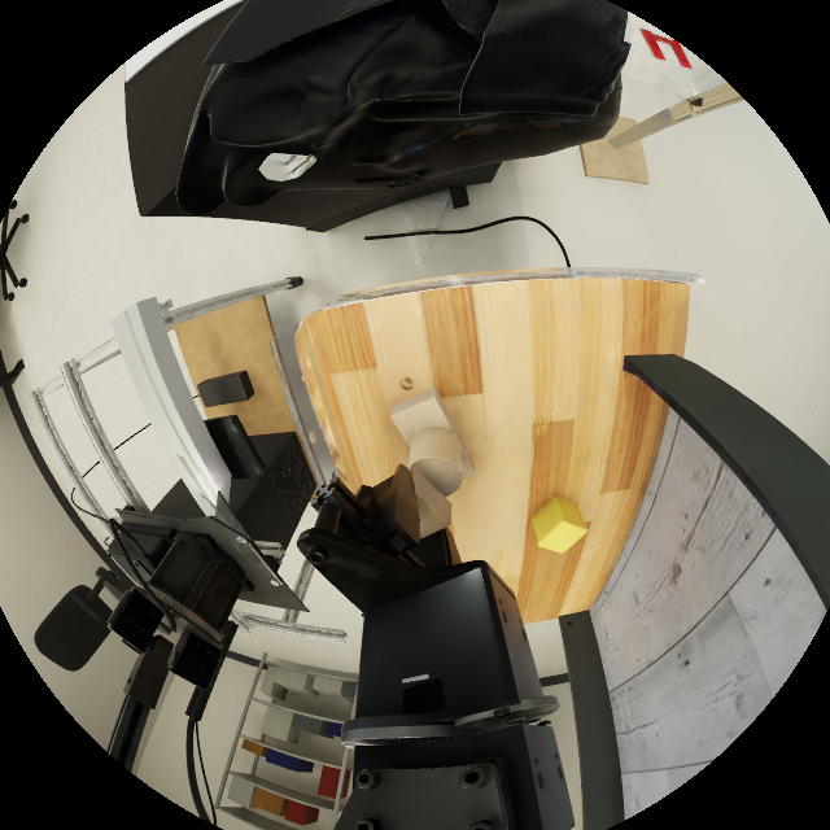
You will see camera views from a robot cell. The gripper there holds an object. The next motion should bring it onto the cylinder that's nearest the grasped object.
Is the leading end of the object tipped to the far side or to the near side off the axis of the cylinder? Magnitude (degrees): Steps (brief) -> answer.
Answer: If it were straight, the object would be seen about 44° from end-on
It's seen about 44° from end-on
Its rear end leans 44 - 44 = 0°
Final answer: 0°
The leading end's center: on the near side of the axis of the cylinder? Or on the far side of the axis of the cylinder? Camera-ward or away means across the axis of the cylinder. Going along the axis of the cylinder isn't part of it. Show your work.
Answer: Leading end at (411, 499), cylinder at (434, 479)
Gap along the axis ≈ 11.0 mm
Pushed straight on, it lands at (413, 485)
Its miss has a component of 8.4 px to the far side
Scale that way ≈ 1.42 px/mm
Offset = 8.4 / 1.42 = 5.9 mm
Final answer: Far side
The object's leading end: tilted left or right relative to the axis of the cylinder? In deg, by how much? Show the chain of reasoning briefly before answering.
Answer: Leading end at (411, 499)
10 mm back along its center line: (408, 513)
If it were straight, that would be at (409, 513)
The difference has a component of 0.6 px left
At about 2.06 px/mm, that's 0.6 / 2.06 = 0.3 mm
Its rear end leans asin(0.3 / 10) = 2° that way, so its leading end points right
Final answer: Right, 2°
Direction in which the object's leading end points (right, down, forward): [0.11, -0.47, 0.88]
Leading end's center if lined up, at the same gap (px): (433, 493)
